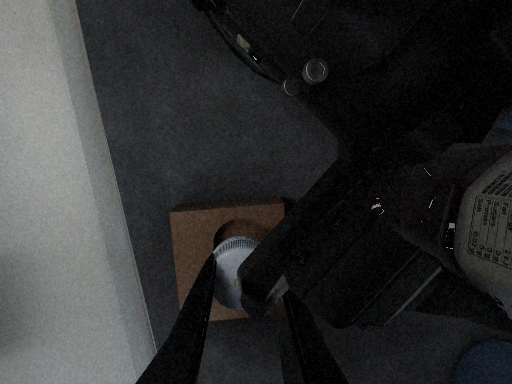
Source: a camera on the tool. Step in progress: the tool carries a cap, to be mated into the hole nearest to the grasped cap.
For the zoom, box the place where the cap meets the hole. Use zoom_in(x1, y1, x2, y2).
zoom_in(170, 180, 310, 320)
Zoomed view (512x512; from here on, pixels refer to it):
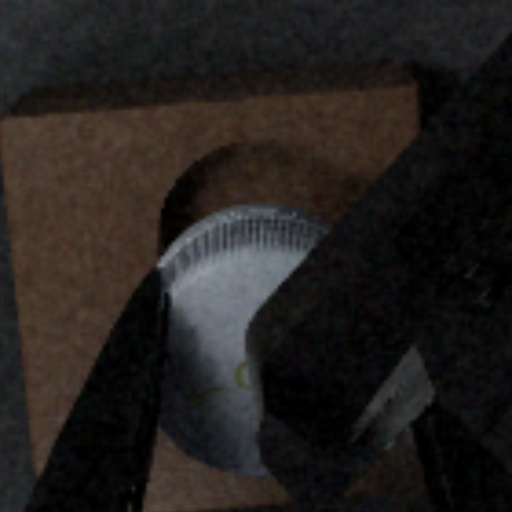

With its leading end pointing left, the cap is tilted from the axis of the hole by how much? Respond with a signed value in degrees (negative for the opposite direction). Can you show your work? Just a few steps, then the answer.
Leading end at [261, 311]
10 mm back along its center line: [263, 346]
If it were straight, that would be at [262, 341]
The difference has a component of 0.9 px right
At about 8.23 px/mm, that's 0.9 / 8.23 = 0.1 mm
Its back end leans asin(0.1 / 10) = 1° that way, so its leading end points left
=> +1
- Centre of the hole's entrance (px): [259, 240]
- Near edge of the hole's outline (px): [254, 139]
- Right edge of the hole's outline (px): [361, 234]
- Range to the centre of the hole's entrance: 17.5 cm
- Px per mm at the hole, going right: 6.3
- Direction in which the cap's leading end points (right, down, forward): [-0.08, -0.18, 0.98]
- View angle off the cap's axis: 24°
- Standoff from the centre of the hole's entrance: 31.1 mm
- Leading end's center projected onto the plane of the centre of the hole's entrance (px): [257, 241]
